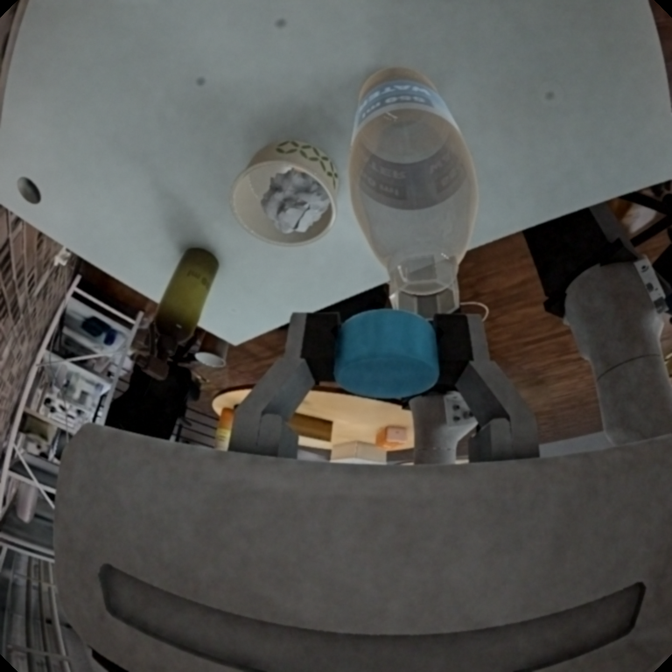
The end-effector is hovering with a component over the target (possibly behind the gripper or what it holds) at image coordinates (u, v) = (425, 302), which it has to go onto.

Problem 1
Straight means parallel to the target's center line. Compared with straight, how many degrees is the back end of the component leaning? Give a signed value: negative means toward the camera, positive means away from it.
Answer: -2°
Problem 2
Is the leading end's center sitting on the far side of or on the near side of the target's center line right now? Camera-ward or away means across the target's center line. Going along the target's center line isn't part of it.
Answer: Near side
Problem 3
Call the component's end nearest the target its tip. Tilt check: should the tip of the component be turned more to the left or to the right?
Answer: right
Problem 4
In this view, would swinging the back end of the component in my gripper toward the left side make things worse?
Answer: No
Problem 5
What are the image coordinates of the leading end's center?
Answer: (386, 337)
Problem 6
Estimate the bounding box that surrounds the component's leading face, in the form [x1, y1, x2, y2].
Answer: [337, 307, 435, 360]
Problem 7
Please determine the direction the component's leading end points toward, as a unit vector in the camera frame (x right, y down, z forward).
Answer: [0.08, -0.85, 0.53]
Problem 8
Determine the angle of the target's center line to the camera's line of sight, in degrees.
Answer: 54 deg
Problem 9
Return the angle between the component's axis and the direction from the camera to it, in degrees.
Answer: 58 deg
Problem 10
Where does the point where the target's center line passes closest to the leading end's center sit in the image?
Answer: (427, 343)
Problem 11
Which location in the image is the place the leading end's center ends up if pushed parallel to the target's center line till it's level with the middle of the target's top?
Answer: (387, 295)
